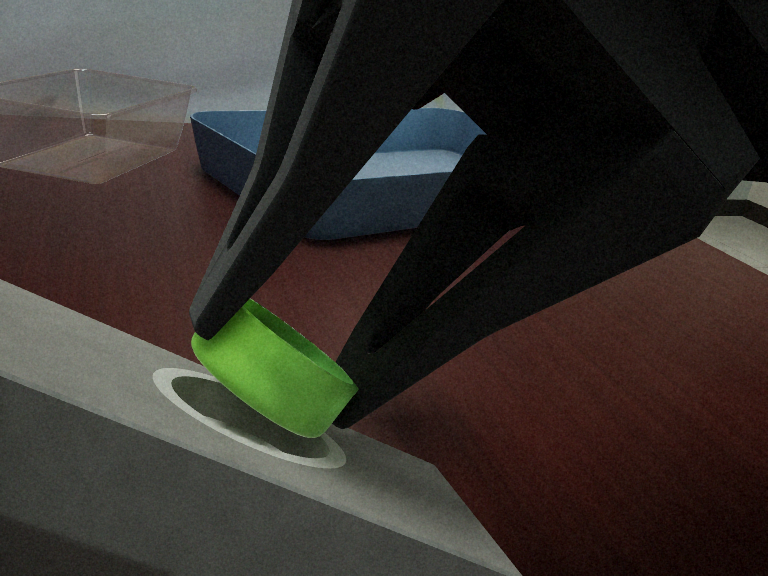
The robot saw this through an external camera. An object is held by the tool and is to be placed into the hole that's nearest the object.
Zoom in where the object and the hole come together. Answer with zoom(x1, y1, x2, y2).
zoom(100, 230, 430, 560)
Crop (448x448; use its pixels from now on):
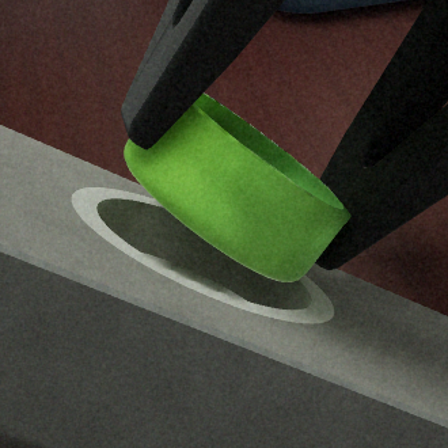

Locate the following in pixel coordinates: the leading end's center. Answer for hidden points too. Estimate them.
(209, 218)

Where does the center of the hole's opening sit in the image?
(206, 251)

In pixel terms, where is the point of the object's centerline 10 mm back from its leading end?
(253, 161)

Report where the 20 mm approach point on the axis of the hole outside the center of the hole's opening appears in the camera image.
(270, 122)

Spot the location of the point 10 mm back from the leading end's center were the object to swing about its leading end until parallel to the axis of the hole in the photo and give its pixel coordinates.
(240, 154)

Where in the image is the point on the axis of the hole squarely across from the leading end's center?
(219, 225)

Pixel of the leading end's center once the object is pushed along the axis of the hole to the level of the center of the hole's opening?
(196, 244)

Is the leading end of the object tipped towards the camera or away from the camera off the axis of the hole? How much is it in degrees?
Towards, 1 degree

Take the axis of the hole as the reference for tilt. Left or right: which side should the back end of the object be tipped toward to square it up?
Left

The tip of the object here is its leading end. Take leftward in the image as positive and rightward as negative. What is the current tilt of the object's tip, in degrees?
12°
